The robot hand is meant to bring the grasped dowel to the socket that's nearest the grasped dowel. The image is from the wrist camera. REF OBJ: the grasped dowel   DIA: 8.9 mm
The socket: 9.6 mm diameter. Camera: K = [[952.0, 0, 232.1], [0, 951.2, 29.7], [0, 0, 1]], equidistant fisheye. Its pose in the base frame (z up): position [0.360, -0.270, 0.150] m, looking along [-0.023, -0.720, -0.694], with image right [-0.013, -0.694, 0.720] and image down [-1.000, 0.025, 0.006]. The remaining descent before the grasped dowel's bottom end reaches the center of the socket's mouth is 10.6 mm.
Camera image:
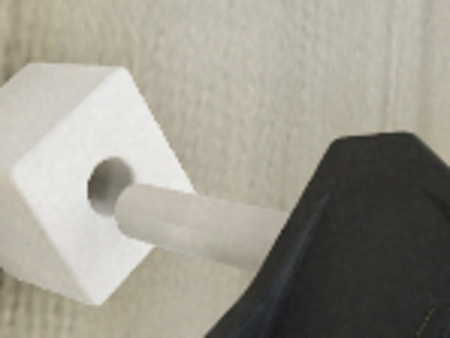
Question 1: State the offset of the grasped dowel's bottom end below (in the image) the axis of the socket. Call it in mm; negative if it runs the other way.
+2.8
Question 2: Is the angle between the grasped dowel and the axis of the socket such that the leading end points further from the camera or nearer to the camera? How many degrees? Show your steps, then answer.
If it were straight, the grasped dowel would be seen about 41° from end-on
It's seen about 41° from end-on
Its rear end leans 41 - 41 = 0°
=> 0°
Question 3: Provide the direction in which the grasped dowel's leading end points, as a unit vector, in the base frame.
[0.01, -0.01, -1.00]
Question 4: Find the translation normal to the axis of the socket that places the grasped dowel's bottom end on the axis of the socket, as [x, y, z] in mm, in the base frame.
[1.6, -4.2, 0.0]
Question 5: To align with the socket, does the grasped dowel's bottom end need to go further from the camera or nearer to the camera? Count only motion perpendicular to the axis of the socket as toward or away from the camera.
further
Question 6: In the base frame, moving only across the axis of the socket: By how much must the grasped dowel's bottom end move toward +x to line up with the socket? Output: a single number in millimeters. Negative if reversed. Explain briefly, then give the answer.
Move toward the bottom of the picture ≈ -2.8 mm, along [-0.95, 0.30, 0.00]
Move further from the camera ≈ 3.6 mm, along [-0.30, -0.95, 0.00]
x: -2.8 × -0.95 + 3.6 × -0.3 = 1.6 mm
=> +1.6
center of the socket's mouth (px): (113, 188)
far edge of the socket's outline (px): (136, 193)
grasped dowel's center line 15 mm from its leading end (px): (203, 226)
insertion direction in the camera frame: [-0.72, -0.01, 0.69]
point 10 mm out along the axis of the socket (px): (153, 196)
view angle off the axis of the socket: 40°
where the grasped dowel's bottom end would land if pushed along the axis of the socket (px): (93, 200)
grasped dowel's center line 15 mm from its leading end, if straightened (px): (203, 225)
